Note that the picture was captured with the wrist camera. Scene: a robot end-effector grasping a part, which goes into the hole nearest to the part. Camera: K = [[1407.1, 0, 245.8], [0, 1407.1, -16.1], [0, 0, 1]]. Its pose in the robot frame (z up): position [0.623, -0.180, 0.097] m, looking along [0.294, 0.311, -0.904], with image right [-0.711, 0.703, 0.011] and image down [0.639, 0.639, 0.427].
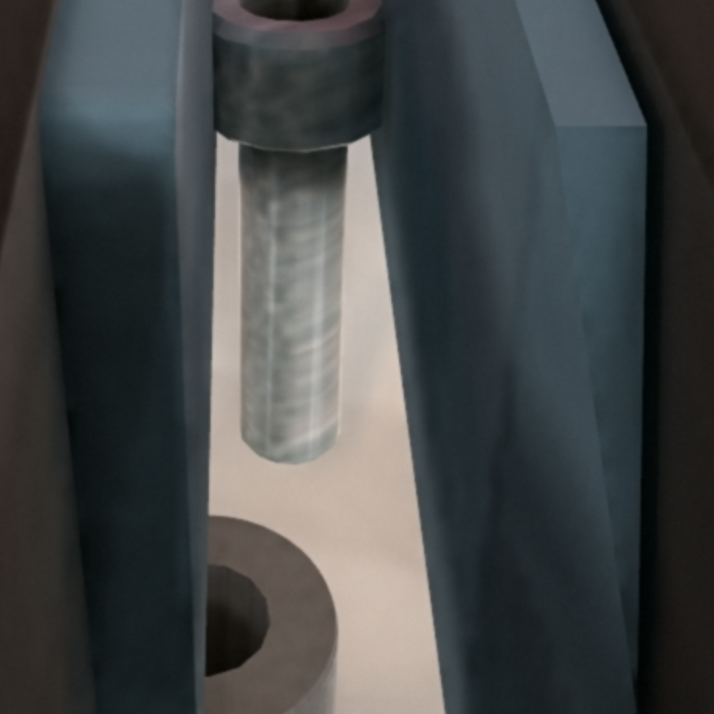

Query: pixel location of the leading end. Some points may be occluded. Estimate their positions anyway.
[289, 435]
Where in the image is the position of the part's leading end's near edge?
[291, 469]
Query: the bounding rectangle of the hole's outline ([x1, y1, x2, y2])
[135, 563, 269, 675]
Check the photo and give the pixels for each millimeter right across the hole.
16.6
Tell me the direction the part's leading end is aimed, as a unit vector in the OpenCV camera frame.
[0.00, 0.94, 0.35]
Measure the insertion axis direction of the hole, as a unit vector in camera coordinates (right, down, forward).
[0.00, 0.90, 0.43]
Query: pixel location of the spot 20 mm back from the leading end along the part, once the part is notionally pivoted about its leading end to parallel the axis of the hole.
[295, 126]
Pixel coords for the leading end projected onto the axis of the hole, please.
[199, 433]
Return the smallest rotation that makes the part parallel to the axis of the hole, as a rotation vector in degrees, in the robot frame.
[-3, 3, 0]
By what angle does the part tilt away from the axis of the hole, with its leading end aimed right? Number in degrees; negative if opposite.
0
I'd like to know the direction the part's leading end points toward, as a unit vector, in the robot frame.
[0.70, 0.71, 0.08]
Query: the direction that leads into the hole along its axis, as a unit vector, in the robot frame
[0.70, 0.71, 0.00]
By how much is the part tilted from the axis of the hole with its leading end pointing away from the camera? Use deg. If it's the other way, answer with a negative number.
-5
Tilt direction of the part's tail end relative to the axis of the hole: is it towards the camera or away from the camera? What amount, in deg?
away, 5 degrees
